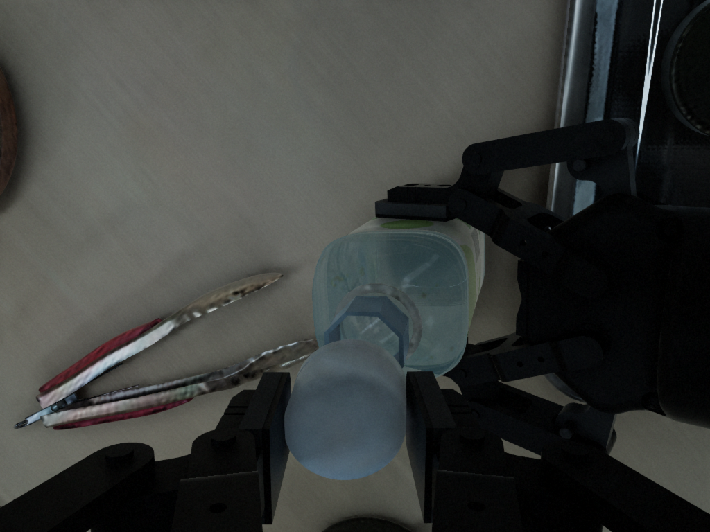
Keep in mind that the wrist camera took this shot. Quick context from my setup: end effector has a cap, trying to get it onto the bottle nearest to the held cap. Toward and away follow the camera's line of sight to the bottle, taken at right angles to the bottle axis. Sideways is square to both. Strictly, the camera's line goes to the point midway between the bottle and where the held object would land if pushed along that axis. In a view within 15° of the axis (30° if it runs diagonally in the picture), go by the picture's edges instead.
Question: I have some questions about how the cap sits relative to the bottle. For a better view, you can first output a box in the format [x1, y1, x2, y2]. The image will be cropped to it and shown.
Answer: [230, 250, 460, 480]
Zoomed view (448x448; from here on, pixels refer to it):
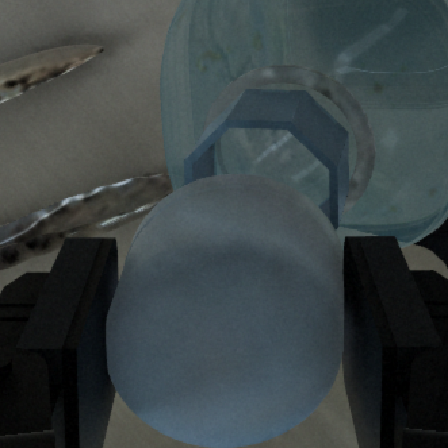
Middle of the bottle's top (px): [261, 193]
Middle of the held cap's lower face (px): [235, 272]
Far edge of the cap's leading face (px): [196, 360]
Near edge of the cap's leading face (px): [276, 179]
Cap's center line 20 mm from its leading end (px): [236, 350]
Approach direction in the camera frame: [0.19, -0.25, 0.95]
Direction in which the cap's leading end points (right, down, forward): [-0.01, -0.30, 0.96]
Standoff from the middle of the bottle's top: 22 mm
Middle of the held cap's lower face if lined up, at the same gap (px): [234, 251]
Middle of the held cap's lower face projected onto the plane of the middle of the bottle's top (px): [262, 212]
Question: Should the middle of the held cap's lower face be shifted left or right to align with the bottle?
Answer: Left
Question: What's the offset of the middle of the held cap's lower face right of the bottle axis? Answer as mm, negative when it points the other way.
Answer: 1
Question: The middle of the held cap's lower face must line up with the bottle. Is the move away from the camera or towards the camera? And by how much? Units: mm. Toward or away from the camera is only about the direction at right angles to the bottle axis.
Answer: Towards, 3 mm
